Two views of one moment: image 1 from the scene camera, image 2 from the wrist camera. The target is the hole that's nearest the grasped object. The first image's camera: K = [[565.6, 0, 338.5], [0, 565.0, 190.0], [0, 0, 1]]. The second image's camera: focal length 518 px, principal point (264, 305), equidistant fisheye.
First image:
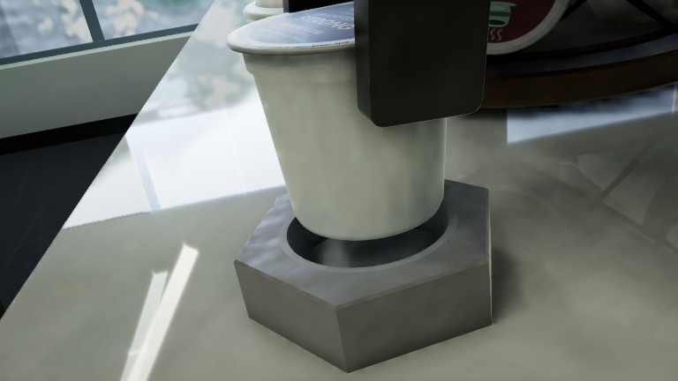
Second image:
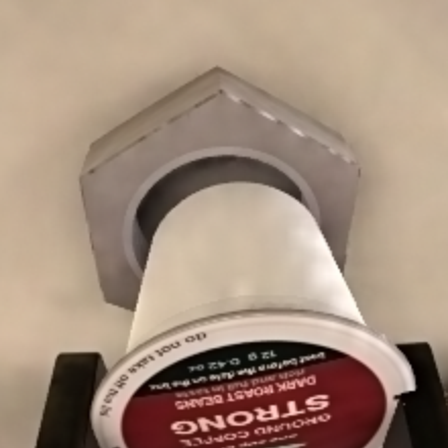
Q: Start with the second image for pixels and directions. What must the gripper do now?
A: Shift the grasped object 2 mm left and 2 mm closer to the camera. Then slide it straight in.
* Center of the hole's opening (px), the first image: (366, 222)
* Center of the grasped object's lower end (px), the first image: (368, 203)
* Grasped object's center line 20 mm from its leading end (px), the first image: (358, 127)
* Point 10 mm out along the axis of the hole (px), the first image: (361, 185)
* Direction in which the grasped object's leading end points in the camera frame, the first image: [0.13, 0.89, 0.44]
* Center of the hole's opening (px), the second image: (222, 238)
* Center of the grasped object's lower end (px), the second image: (236, 253)
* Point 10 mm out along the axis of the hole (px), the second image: (225, 266)
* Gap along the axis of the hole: 3 mm
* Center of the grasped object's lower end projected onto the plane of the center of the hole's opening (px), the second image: (234, 244)
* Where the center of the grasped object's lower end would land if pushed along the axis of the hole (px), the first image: (369, 215)
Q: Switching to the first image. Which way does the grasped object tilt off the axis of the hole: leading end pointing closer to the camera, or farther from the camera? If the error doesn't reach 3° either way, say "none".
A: none
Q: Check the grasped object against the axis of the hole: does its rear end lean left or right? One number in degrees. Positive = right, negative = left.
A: 1
